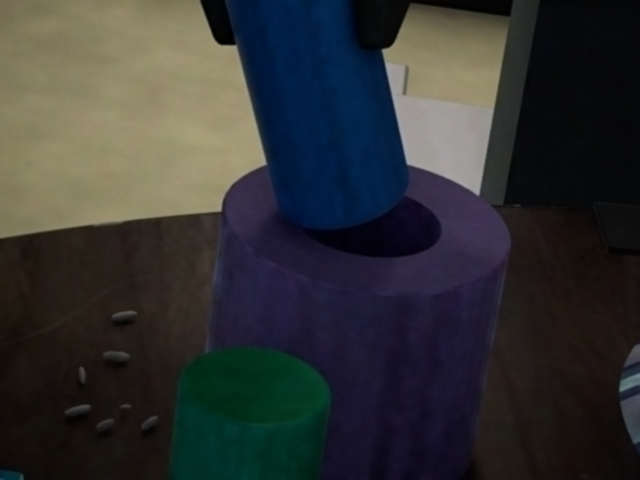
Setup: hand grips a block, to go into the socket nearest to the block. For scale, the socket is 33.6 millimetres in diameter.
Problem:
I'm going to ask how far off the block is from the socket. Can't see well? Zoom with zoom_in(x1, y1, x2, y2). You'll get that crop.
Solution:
zoom_in(120, 0, 510, 390)
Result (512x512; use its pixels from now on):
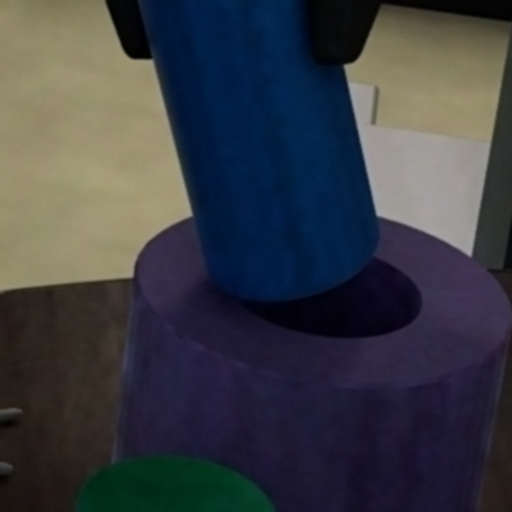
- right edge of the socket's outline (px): (423, 303)
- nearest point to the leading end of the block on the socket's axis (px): (329, 254)
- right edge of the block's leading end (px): (381, 242)
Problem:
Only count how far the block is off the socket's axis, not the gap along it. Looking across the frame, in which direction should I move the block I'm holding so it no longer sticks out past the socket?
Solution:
To the right.
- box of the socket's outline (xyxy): [226, 242, 422, 338]
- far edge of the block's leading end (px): (298, 205)
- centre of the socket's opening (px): (324, 289)
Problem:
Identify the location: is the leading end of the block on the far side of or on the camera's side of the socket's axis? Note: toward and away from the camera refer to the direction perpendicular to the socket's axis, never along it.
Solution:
camera's side
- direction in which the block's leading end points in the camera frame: [0.21, 0.81, 0.54]
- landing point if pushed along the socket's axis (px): (288, 288)
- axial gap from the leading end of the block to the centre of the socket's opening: 6.7 mm
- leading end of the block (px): (294, 253)
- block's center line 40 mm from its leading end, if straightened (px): (325, 34)
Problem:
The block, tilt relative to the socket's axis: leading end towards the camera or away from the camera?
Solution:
away
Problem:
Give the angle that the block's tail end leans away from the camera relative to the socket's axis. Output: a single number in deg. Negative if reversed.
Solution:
-7
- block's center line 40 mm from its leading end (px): (244, 47)
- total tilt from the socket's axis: 20°
